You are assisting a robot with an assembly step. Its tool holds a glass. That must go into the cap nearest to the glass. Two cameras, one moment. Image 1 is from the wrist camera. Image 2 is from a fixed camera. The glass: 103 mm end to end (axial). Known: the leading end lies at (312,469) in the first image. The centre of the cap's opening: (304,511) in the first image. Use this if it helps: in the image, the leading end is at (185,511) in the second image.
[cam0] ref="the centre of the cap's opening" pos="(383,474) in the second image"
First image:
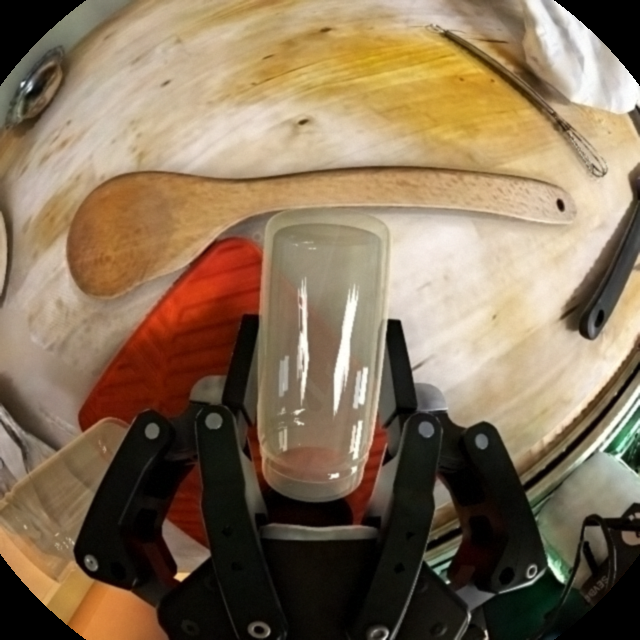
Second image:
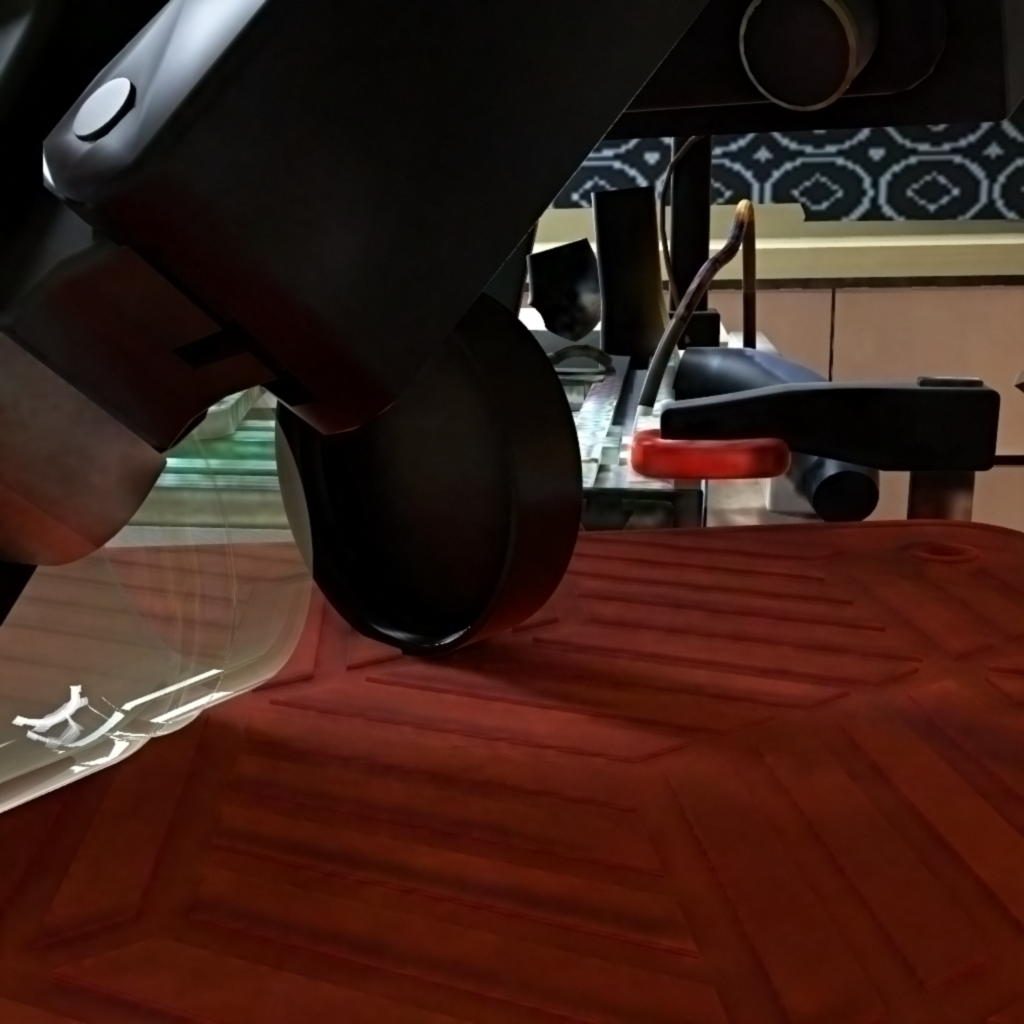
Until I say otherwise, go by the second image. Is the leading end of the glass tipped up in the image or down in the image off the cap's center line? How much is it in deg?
Up, 3°

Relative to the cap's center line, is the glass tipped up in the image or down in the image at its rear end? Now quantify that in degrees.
Down, 3°

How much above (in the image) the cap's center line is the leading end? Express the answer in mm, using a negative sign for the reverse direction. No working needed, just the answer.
0.5

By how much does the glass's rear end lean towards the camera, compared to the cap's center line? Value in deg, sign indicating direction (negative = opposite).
4

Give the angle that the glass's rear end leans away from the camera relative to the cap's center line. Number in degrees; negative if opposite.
-4
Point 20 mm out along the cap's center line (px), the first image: (309,484)
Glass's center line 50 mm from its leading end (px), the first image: (320,363)
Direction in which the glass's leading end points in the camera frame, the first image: [-0.07, 0.99, 0.10]
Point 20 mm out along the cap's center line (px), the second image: (258,500)
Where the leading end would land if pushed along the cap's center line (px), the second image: (383,471)
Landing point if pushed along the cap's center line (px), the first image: (304,512)

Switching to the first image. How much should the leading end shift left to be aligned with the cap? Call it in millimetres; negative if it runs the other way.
0.1
